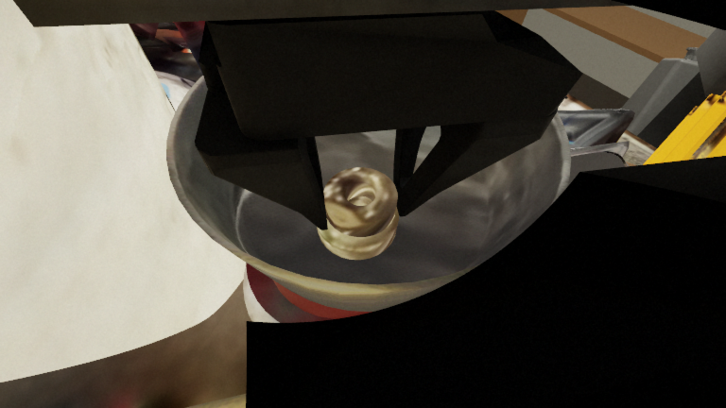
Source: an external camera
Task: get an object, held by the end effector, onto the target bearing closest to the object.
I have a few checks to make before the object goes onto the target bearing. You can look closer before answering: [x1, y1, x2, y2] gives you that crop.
[270, 140, 440, 310]
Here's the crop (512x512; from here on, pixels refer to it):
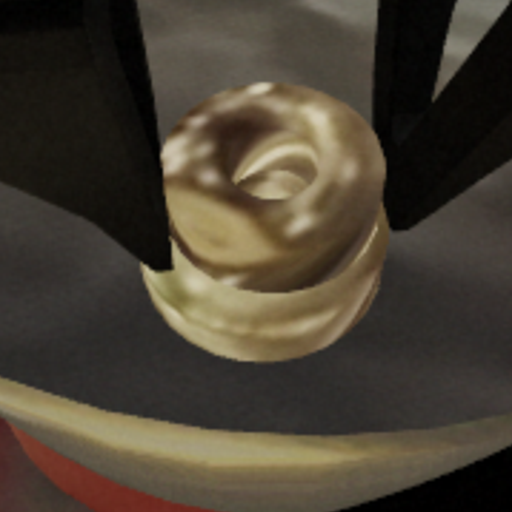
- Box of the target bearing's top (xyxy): [135, 123, 388, 331]
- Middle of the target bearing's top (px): (262, 219)
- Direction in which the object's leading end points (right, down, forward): [-0.02, 0.62, 0.78]
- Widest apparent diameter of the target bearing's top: 253 px
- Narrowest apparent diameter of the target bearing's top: 209 px
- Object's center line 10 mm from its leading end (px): (273, 162)
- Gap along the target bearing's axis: 0.9 mm
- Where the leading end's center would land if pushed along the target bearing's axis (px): (272, 206)
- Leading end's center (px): (272, 203)

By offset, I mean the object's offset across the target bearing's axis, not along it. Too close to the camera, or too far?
Too far.
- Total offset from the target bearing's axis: 2.9 mm
